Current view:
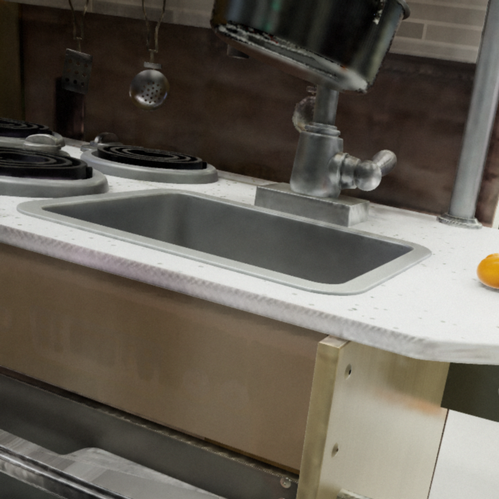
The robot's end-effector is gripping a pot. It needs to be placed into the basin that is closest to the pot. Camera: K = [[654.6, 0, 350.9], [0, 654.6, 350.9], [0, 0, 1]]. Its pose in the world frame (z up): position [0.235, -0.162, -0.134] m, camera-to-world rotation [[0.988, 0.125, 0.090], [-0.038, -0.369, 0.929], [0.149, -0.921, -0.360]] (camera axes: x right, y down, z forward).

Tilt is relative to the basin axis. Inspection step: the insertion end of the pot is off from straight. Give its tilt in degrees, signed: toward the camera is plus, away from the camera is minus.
3°

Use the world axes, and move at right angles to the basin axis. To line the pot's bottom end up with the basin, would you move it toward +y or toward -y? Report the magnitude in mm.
Can't tell exactly from this view: probably between 30.0 mm -y and 16.0 mm -y. A closer look or another angle would help.

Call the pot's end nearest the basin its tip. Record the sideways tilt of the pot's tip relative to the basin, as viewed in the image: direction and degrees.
Left, 13°

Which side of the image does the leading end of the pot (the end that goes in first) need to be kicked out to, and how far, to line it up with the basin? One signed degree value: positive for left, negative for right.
-13°

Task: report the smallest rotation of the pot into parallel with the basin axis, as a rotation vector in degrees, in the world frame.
[4, -12, 0]

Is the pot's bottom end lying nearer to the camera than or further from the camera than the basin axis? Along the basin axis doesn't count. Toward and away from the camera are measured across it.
Further

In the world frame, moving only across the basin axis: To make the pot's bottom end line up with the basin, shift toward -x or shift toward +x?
-x

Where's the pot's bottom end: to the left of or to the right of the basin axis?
Right

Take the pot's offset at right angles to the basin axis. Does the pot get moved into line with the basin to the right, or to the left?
left

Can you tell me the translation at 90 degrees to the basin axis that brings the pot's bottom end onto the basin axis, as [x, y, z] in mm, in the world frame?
[-22.6, -20.7, 0.0]

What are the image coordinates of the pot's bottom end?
(289, 68)

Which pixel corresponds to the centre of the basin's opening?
(239, 228)

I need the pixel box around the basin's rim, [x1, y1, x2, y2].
[29, 190, 419, 287]

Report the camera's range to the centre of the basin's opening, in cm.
48.8 cm

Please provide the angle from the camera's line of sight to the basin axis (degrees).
78

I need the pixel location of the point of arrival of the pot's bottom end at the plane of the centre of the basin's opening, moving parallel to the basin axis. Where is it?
(272, 227)
